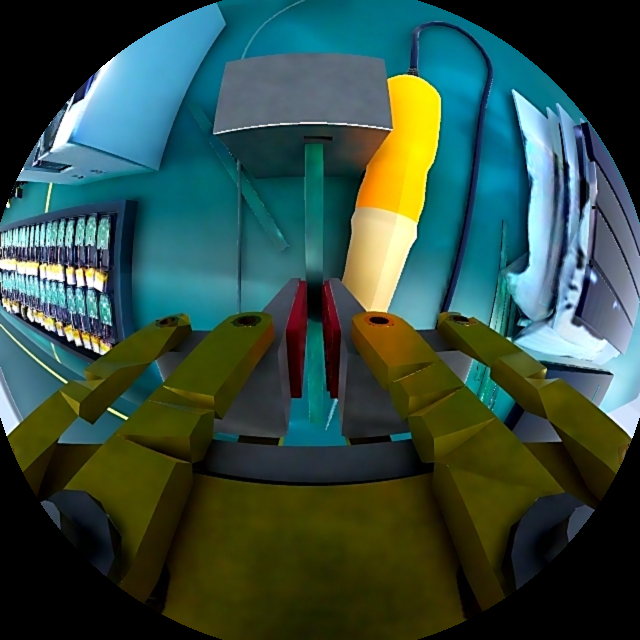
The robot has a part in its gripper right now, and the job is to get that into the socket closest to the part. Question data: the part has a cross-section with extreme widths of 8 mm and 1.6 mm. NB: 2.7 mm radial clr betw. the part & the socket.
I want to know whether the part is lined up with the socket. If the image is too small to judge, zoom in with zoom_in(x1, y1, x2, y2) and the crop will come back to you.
zoom_in(260, 110, 360, 210)
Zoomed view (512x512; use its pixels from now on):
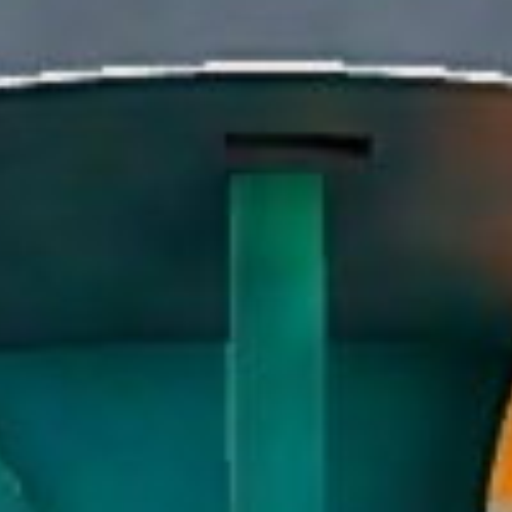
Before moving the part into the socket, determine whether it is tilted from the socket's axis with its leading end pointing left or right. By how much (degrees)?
0 degrees
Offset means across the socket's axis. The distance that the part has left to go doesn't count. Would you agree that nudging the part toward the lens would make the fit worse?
No
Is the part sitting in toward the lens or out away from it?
out
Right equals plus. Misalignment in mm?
-2 mm
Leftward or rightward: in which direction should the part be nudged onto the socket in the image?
Rightward
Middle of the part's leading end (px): [276, 173]
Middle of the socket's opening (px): [298, 151]
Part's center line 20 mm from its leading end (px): [276, 376]
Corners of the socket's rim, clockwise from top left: [217, 134], [380, 136], [373, 169], [221, 168]
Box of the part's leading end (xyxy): [230, 170, 322, 178]
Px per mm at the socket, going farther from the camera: 4.8
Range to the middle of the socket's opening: 11.1 cm
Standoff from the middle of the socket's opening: 1 mm
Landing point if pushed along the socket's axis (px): [277, 168]
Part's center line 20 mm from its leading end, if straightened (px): [275, 373]
